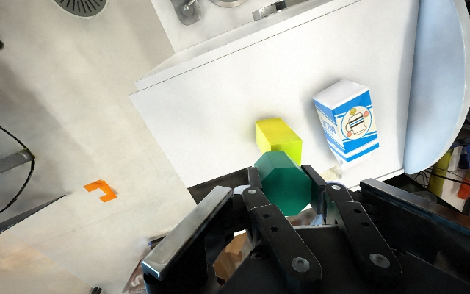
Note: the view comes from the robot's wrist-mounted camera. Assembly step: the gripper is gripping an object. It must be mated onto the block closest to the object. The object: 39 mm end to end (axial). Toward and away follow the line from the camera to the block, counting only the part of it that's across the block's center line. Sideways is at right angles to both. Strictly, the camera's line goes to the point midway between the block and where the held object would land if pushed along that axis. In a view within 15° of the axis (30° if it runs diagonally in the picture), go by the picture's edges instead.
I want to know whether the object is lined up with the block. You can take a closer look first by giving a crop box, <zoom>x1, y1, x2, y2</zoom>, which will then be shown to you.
<zoom>200, 120, 330, 250</zoom>
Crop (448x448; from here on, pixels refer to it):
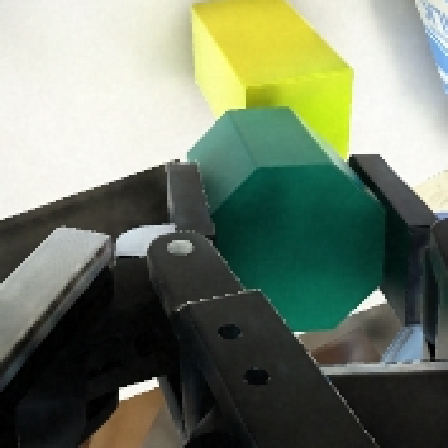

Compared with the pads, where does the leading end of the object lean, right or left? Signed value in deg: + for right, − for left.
-1

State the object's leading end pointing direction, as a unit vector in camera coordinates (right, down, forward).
[-0.01, -0.27, 0.96]

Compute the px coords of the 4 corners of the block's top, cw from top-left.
(244, 86), (356, 68), (349, 161), (245, 179)

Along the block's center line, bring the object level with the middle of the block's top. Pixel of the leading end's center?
(246, 154)

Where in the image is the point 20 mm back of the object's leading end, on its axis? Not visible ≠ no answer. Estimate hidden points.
(276, 211)

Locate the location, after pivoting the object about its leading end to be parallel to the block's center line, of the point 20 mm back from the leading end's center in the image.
(286, 227)

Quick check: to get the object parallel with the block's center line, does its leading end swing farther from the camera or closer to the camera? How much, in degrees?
15° closer

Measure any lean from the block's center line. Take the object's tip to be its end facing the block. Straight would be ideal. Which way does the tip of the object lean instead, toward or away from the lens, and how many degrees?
Away from the lens, 15°

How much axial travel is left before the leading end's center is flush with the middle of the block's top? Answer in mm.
10.9 mm

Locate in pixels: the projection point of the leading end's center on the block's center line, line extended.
(315, 147)

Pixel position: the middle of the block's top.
(299, 125)

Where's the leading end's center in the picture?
(259, 177)

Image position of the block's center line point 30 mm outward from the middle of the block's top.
(347, 192)
